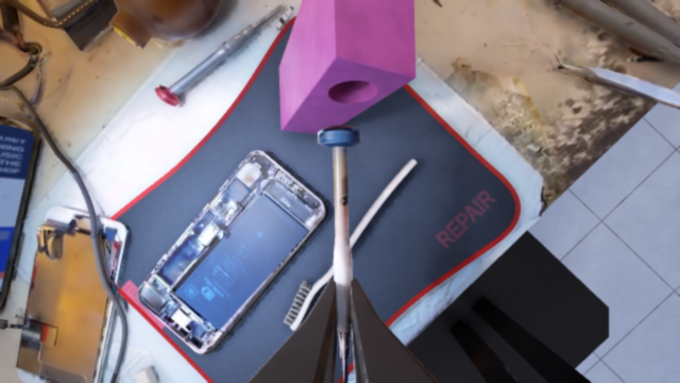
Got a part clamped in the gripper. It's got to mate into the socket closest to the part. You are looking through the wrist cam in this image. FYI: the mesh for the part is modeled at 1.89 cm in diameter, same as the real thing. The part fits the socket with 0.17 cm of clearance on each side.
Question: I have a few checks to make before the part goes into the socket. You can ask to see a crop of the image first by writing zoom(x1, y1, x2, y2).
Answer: zoom(150, 0, 440, 290)
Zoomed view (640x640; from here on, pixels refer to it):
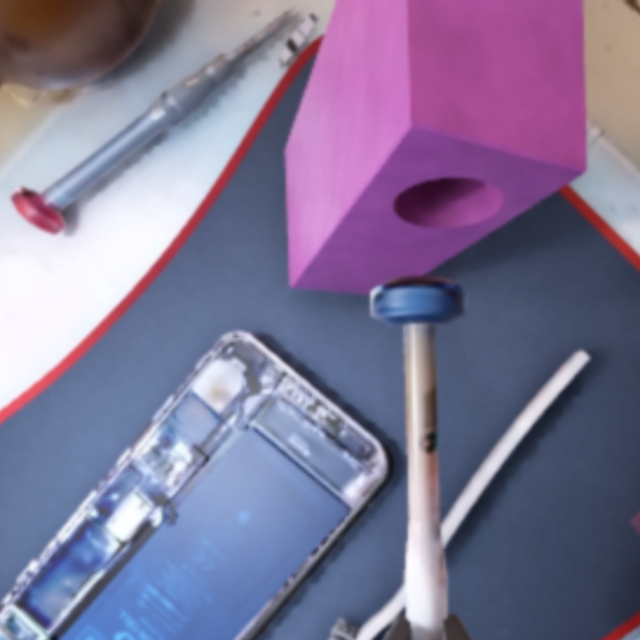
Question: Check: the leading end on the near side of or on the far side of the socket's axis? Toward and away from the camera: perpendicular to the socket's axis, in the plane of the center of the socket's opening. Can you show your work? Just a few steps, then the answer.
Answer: Leading end at (418, 281), socket at (448, 205)
Gap along the axis ≈ 16.2 mm
Pushed straight in, it lands at (415, 197)
Its miss has a component of 9.4 px to the near side
Scale that way ≈ 2.3 px/mm
Offset = 9.4 / 2.3 = 4.1 mm
Answer: Near side
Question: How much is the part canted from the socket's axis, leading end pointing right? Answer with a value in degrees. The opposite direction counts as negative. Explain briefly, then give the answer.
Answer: Leading end at (418, 281)
50 mm back along its center line: (423, 529)
If it were straight, that would be at (426, 536)
The difference has a component of 4.1 px left
At about 4.95 px/mm, that's 4.1 / 4.95 = 0.8 mm
Its rear end leans asin(0.8 / 50) = 1° that way, so its leading end points right
Answer: +1
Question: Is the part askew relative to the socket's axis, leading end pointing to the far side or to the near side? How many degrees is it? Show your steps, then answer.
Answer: Leading end at (418, 281)
50 mm back along its center line: (423, 529)
If it were straight, that would be at (426, 536)
The difference has a component of 5.9 px to the far side
At about 1.27 px/mm, that's 5.9 / 1.27 = 4.6 mm
Its rear end leans asin(4.6 / 50) = 5° that way, so its leading end points to the near side
Answer: Near side, 5°
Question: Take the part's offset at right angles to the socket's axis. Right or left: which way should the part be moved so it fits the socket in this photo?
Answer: right
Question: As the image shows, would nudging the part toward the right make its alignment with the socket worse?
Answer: No
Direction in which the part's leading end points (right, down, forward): [-0.02, -0.99, -0.11]
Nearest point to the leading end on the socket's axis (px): (450, 285)
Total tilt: 5°
